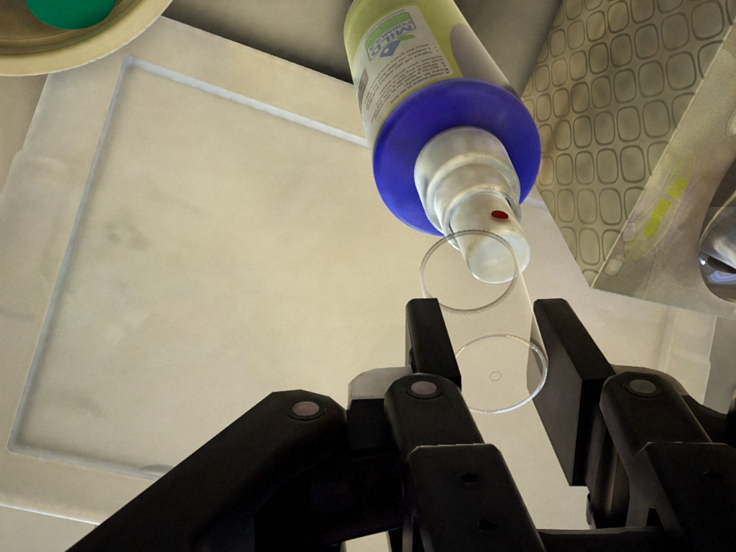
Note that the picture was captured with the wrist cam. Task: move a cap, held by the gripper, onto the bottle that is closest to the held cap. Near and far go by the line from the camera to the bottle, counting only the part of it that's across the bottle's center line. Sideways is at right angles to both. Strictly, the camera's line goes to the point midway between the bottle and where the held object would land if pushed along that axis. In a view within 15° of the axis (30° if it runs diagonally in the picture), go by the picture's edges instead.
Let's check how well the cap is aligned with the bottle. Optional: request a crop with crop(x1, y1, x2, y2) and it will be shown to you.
crop(330, 200, 600, 470)
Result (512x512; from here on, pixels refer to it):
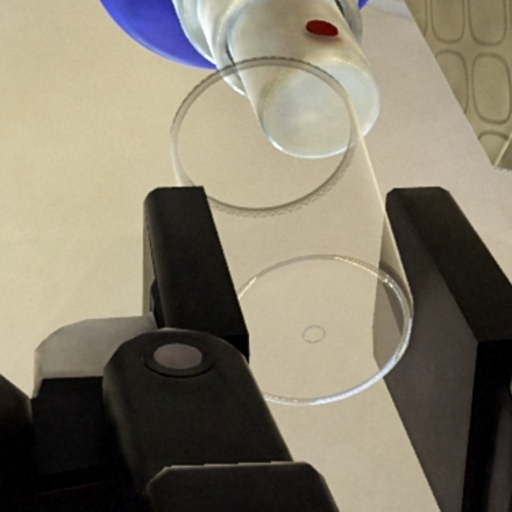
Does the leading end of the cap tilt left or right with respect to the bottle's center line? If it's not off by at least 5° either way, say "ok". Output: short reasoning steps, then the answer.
Leading end at (263, 137)
30 mm back along its center line: (303, 292)
If it were straight, that would be at (318, 290)
The difference has a component of 15.4 px left
At about 9.48 px/mm, that's 15.4 / 9.48 = 1.6 mm
Its rear end leans asin(1.6 / 30) = 3° that way, so its leading end points right
So: ok
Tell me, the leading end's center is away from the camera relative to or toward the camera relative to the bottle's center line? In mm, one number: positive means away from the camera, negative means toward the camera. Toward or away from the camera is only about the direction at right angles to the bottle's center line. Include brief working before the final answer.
Leading end at (263, 137), bottle at (321, 110)
Gap along the axis ≈ 9.3 mm
Pushed straight on, it lands at (249, 98)
Its miss has a component of 37.6 px toward the camera
Scale that way ≈ 6.46 px/mm
Offset = 37.6 / 6.46 = 5.8 mm
So: -5.8
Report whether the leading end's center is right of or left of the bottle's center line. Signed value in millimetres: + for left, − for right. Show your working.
Leading end at (263, 137), bottle at (321, 110)
Gap along the axis ≈ 9.3 mm
Pushed straight on, it lands at (249, 98)
Its miss has a component of 62.8 px left
Scale that way ≈ 7.88 px/mm
Offset = 62.8 / 7.88 = 8.0 mm
So: 8.0
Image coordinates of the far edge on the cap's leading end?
(292, 207)
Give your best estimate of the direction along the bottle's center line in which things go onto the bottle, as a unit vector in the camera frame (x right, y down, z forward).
[-0.09, -0.54, 0.83]
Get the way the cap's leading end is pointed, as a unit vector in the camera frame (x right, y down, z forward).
[-0.04, -0.55, 0.83]
